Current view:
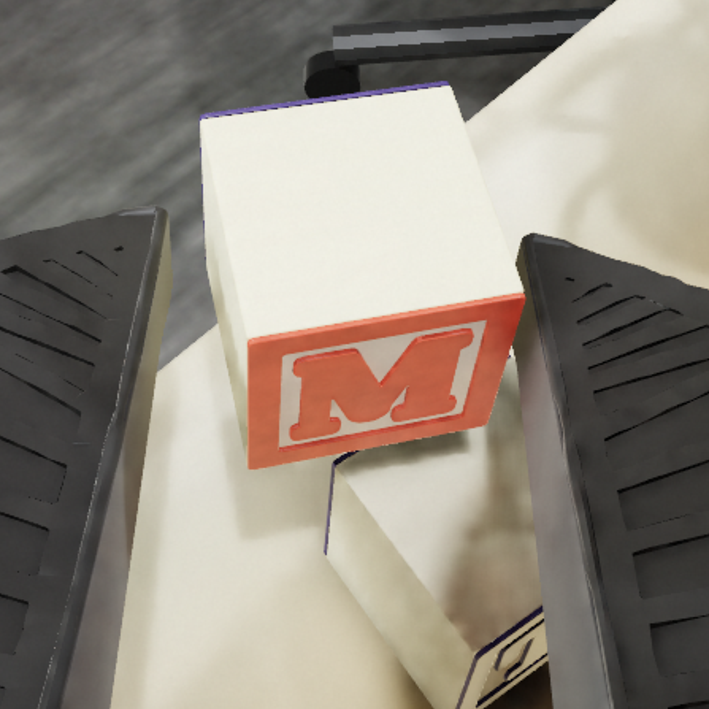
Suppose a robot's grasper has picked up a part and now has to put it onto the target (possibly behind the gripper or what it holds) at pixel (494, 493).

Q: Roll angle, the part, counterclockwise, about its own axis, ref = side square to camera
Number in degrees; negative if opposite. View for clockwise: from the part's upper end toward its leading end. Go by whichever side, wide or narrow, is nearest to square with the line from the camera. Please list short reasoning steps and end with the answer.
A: Across its leading end, its midline runs from (225, 360) to (453, 320)
Square to the camera, that would run from (224, 327) to (458, 352)
So it's rolled about 18° counterclockwise
=> 18

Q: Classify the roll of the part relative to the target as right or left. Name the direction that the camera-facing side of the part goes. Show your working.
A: Across its leading end, its midline runs from (225, 360) to (453, 320)
Matched to the target, that would run from (241, 397) to (434, 286)
So it's rolled about 22° left
=> left

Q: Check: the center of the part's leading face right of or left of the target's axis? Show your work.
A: Leading end at (341, 339), target at (494, 493)
Gap along the axis ≈ 11.8 mm
Pushed straight on, it lands at (337, 387)
Its miss has a component of 174.7 px left
Scale that way ≈ 7.83 px/mm
Offset = 174.7 / 7.83 = 22.3 mm
=> left

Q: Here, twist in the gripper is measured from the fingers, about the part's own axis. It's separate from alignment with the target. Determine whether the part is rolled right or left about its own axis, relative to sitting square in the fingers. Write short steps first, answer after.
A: Across its leading end, its midline runs from (225, 360) to (453, 320)
Square in the fingers, that would run from (223, 334) to (458, 345)
So it's rolled about 14° right
=> right

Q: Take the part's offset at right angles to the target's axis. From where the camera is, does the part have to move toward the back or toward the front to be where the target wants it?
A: front

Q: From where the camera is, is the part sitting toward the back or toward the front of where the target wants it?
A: back

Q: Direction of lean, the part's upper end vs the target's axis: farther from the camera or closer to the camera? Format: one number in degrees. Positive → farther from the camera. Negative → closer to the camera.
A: -1

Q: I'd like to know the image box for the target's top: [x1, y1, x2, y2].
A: [329, 350, 662, 660]

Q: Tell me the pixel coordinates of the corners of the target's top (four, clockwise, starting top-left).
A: (329, 460), (509, 350), (662, 526), (477, 660)

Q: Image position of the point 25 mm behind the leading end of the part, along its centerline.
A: (354, 223)

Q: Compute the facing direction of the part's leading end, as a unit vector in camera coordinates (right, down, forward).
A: [-0.08, 0.60, 0.80]

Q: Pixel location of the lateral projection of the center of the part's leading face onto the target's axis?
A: (508, 449)

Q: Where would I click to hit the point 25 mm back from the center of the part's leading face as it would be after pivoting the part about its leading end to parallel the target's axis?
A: (352, 220)

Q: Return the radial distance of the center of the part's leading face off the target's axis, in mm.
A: 24.6 mm
